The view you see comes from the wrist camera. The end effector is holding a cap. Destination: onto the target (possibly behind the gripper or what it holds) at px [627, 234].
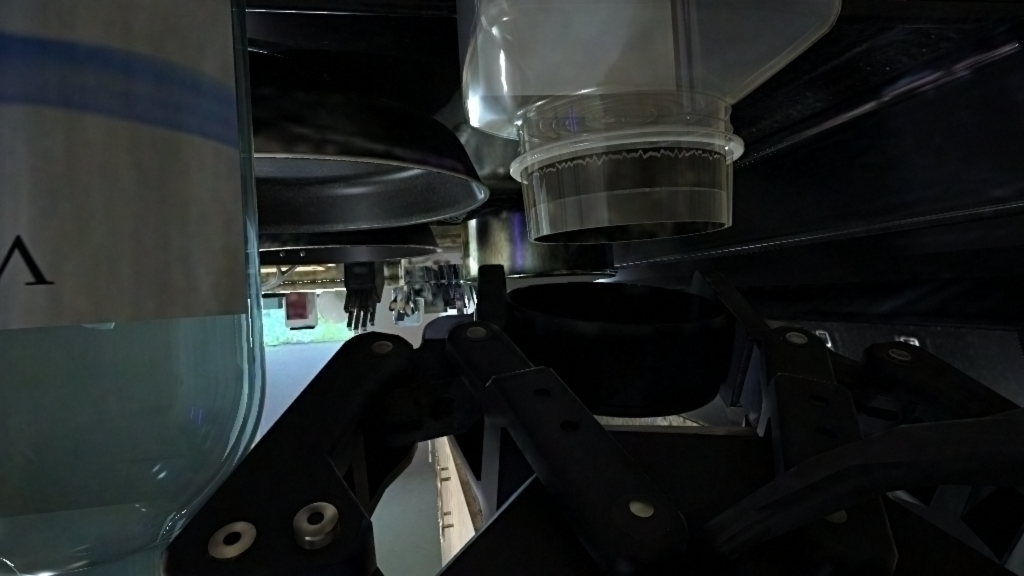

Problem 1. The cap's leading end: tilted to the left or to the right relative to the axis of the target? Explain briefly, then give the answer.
Leading end at (611, 299)
20 mm back along its center line: (607, 376)
If it were straight, that would be at (616, 379)
The difference has a component of 9.7 px to the left
At about 3.99 px/mm, that's 9.7 / 3.99 = 2.4 mm
Its tail end leans asin(2.4 / 20) = 7° that way, so its leading end points to the right
Answer: Right
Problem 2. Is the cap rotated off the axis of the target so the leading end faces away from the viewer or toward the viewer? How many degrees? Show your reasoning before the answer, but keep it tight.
Leading end at (611, 299)
20 mm back along its center line: (607, 376)
If it were straight, that would be at (616, 379)
The difference has a component of 2.0 px away from the viewer
At about 0.61 px/mm, that's 2.0 / 0.61 = 3.3 mm
Its tail end leans asin(3.3 / 20) = 9° that way, so its leading end points toward the viewer
Answer: Toward, 9°
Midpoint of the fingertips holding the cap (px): (595, 291)
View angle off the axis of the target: 85°
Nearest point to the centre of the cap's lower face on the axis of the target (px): (631, 298)
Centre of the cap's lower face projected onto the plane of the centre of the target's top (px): (608, 236)
